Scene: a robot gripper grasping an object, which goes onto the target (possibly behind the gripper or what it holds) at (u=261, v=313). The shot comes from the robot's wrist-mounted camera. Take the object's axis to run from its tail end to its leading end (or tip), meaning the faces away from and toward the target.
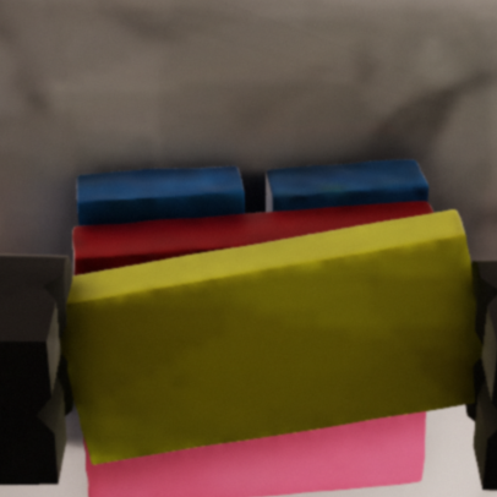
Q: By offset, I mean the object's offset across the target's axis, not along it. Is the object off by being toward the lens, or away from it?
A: Toward the lens, 7 mm.
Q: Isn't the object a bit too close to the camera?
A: Yes
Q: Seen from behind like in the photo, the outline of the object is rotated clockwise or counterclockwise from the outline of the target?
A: counterclockwise
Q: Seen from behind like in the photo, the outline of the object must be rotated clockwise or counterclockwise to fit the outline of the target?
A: clockwise
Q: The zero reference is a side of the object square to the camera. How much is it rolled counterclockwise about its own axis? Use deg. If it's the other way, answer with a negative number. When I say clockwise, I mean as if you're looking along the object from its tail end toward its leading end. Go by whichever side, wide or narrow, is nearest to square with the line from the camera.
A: 10
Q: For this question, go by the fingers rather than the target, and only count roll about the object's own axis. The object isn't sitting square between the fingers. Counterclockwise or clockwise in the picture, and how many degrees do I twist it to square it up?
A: Clockwise, 11°
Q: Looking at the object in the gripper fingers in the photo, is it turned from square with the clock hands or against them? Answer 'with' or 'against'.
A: against
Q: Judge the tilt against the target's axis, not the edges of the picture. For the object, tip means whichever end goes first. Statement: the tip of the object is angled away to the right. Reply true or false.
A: true
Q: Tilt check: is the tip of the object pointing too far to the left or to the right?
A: right
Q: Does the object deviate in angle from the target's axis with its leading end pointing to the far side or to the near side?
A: far side
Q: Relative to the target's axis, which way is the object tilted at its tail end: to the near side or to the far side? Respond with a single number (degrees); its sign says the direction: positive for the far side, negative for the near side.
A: -10
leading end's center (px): [271, 323]
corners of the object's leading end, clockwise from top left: [56, 277], [458, 207], [483, 368], [97, 431]
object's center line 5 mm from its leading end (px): [272, 345]
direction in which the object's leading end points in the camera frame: [0.02, -0.33, 0.94]
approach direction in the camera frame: [-0.11, -0.46, 0.88]
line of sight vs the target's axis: 37°
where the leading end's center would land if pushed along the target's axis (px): [257, 261]
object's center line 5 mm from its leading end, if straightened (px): [278, 351]
